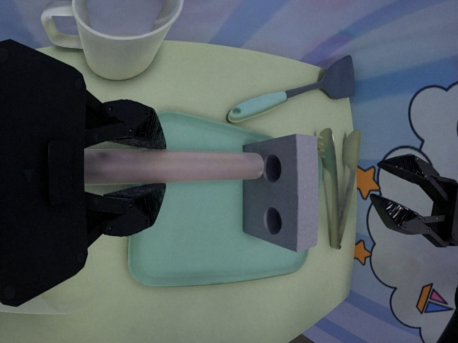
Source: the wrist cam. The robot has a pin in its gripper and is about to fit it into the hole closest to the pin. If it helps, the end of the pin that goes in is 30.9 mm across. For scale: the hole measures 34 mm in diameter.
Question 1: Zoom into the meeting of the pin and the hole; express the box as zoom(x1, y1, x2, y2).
zoom(170, 110, 310, 250)
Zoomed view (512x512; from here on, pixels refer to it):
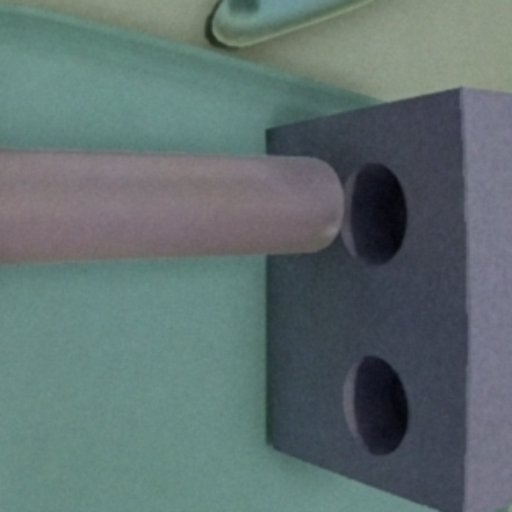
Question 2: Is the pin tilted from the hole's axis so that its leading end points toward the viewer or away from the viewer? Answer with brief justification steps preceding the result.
If it were straight, the pin would be seen about 54° from end-on
It's seen about 50° from end-on
Its tail end leans 54 - 50 = 4° toward the viewer, so its leading end points away from the viewer
Answer: away
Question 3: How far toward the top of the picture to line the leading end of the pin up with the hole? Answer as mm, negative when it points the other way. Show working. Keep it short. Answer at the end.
Leading end at [315, 205], hole at [371, 214]
Gap along the axis ≈ 13.7 mm
Pushed straight in, it lands at [349, 204]
Its miss has a component of 10.4 px toward the top of the picture
Scale that way ≈ 3.1 px/mm
Offset = 10.4 / 3.1 = 3.4 mm
Answer: -3.4
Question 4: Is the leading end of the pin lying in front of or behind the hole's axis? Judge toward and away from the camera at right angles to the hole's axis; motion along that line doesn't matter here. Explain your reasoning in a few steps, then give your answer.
Leading end at [315, 205], hole at [371, 214]
Gap along the axis ≈ 13.7 mm
Pushed straight in, it lands at [349, 204]
Its miss has a component of 21.3 px away from the viewer
Scale that way ≈ 1.94 px/mm
Offset = 21.3 / 1.94 = 11.0 mm
Answer: behind
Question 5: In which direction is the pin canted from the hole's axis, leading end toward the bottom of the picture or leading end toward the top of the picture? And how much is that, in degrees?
0°
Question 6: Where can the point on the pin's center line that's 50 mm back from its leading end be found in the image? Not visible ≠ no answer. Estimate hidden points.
[179, 205]
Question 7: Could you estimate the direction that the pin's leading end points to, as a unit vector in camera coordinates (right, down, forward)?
[0.84, -0.02, 0.54]
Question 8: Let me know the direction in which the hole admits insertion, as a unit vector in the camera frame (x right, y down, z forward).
[0.88, -0.02, 0.48]
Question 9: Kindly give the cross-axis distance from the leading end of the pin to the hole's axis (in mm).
11.5 mm
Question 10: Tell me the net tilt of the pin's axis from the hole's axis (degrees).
4°
